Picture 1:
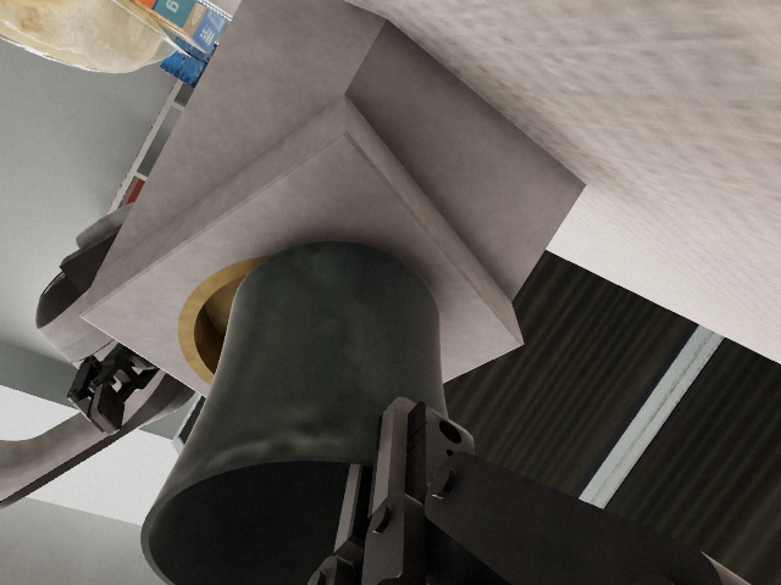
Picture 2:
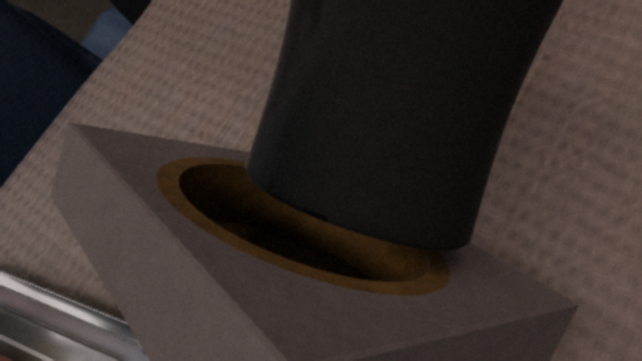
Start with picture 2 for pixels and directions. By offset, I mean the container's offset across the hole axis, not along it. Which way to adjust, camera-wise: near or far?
Near.
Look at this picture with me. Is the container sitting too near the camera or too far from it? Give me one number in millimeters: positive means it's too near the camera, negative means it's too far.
-18.8 mm
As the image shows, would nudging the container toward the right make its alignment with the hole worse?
Yes
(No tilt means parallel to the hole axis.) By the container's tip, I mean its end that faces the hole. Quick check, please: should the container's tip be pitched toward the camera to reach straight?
No
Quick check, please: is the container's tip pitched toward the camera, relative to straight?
Yes
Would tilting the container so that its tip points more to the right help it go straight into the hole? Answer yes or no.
no
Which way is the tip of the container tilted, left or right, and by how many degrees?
Right, 3 degrees
